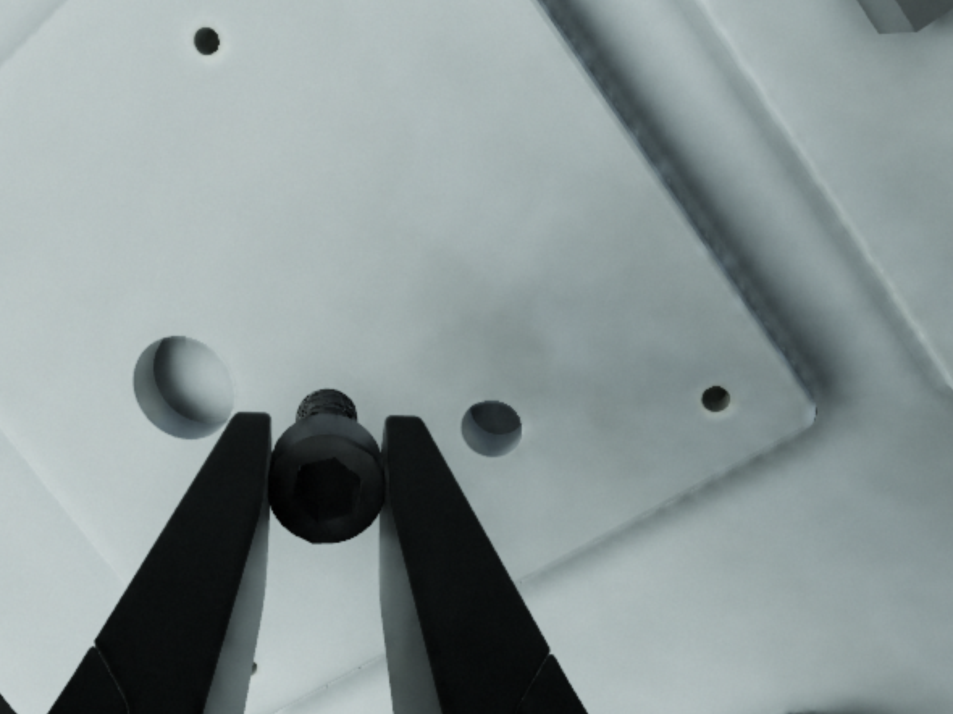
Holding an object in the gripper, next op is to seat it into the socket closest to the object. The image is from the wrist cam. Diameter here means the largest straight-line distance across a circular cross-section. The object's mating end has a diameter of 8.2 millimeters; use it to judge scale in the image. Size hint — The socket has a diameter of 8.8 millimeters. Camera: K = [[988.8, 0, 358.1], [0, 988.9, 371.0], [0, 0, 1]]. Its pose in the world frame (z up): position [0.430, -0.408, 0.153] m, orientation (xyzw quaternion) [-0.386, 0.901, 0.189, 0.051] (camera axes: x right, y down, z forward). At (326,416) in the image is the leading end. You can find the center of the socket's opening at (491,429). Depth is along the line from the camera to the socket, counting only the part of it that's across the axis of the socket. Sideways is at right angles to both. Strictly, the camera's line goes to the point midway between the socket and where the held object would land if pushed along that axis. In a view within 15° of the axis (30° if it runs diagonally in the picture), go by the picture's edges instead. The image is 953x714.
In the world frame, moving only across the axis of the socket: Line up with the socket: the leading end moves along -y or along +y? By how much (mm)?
10 mm -y
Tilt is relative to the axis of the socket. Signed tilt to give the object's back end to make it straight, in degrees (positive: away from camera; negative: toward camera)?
+10.5°
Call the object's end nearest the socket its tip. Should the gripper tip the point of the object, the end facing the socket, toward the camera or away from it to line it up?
Toward the camera
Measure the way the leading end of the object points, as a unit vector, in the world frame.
[0.14, 0.24, -0.96]
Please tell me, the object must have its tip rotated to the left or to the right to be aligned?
To the right.
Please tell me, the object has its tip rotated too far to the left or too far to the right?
Too far to the left.
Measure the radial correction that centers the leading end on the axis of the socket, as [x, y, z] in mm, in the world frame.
[-19.3, -9.9, 0.0]
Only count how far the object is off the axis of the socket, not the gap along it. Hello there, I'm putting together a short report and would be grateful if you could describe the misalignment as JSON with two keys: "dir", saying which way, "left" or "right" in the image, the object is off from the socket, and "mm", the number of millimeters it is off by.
{"dir": "left", "mm": 21}
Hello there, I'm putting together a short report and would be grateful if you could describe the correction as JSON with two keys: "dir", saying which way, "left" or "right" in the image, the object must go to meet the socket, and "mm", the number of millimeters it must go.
{"dir": "right", "mm": 21}
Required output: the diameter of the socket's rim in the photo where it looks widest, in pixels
60
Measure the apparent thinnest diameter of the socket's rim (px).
55
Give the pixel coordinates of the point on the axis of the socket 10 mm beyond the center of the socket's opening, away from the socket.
(483,454)
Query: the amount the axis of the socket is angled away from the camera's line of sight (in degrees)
21.9
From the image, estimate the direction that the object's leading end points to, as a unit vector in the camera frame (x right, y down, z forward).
[-0.03, -0.24, 0.97]
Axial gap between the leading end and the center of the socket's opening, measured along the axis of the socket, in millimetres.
17 mm
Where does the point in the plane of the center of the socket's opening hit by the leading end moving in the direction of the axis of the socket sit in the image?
(356,378)
